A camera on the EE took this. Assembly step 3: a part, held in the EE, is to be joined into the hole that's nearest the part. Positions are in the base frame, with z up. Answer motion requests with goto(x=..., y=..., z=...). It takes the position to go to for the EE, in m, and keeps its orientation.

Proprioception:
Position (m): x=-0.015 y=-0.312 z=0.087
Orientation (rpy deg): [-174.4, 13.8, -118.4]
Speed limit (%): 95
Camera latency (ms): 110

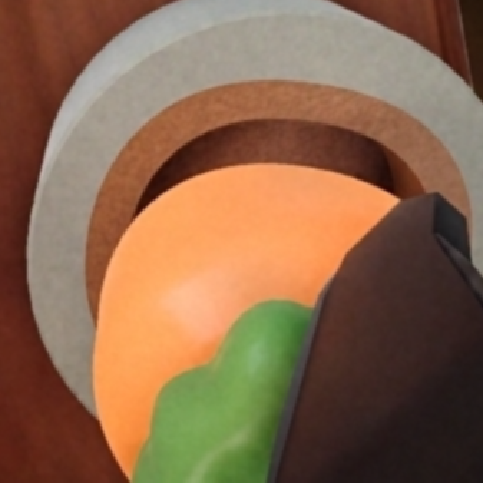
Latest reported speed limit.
95%
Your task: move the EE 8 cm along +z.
goto(x=-0.015, y=-0.312, z=0.167)
